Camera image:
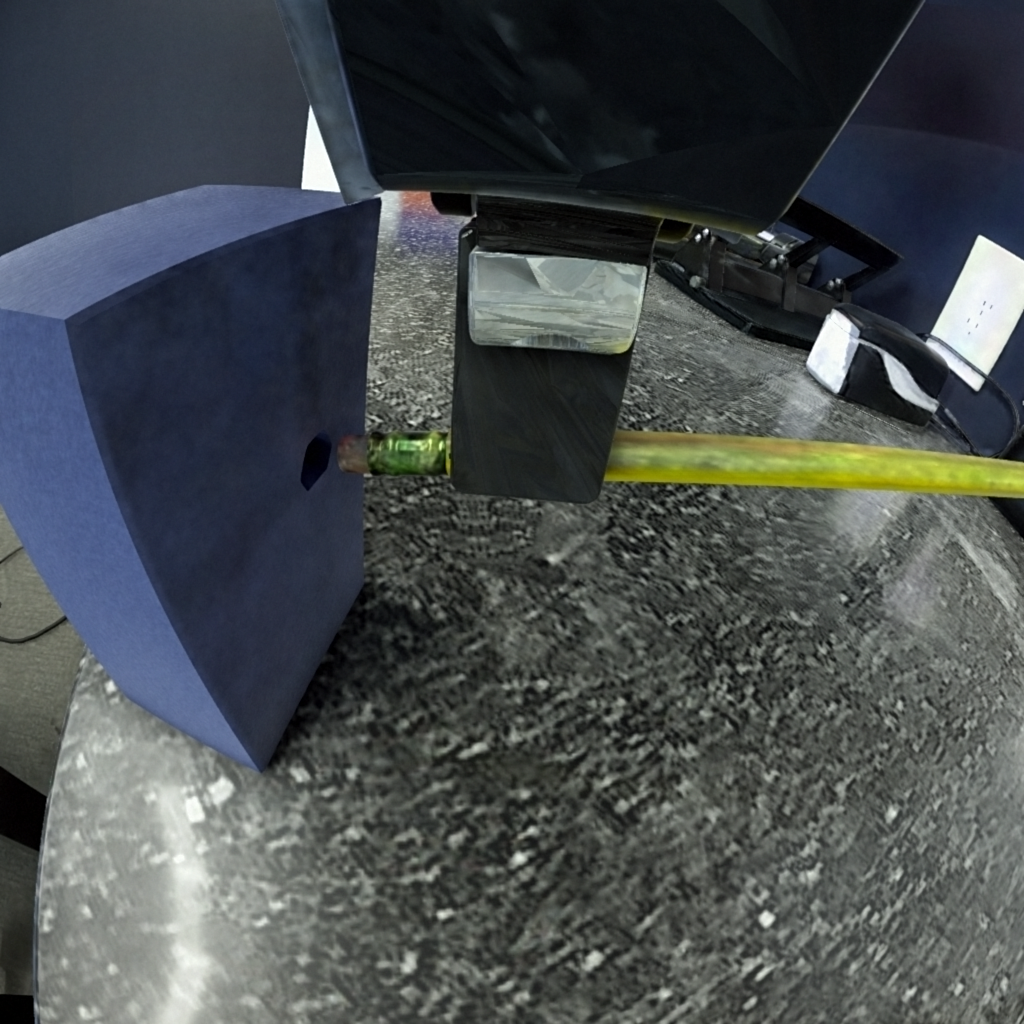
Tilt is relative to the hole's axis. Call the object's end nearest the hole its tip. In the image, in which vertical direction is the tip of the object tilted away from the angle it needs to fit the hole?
Down
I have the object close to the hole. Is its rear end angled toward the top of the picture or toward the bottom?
Top
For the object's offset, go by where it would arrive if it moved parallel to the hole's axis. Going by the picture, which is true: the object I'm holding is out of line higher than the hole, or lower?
higher
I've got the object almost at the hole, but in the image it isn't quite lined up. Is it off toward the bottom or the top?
top
